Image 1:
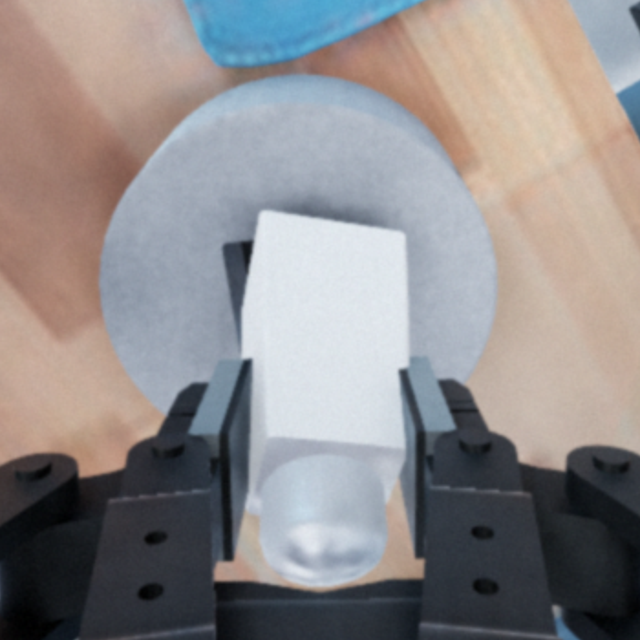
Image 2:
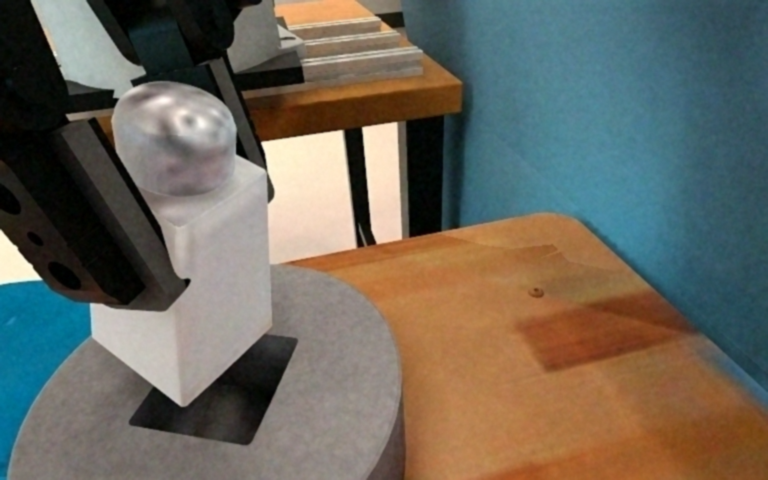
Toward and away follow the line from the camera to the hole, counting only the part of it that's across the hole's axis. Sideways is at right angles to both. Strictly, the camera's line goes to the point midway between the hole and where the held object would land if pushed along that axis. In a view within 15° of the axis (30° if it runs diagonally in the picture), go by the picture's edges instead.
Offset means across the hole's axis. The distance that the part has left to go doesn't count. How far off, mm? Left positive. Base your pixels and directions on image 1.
-5.1 mm

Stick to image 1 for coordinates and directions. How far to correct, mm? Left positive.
5.1 mm

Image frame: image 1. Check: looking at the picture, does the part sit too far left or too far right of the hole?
Too far right

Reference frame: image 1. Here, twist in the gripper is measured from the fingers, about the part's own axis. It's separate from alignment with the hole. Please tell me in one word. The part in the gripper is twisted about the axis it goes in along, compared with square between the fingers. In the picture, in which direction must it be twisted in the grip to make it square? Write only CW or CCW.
CCW

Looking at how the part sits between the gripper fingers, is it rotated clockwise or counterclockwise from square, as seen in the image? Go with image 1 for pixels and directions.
Clockwise

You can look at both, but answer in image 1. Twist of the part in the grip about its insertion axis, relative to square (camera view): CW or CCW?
CW

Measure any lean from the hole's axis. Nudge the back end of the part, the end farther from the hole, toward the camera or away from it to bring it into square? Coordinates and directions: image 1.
Toward the camera

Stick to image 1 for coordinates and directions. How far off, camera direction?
12.0 mm too close to the camera.

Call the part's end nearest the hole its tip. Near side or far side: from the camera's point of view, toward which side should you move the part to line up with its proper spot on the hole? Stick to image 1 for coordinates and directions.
Far side

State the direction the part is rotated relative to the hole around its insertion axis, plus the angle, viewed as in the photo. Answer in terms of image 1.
clockwise, 18°

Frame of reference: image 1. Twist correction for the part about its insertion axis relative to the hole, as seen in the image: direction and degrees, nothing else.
counterclockwise 18°
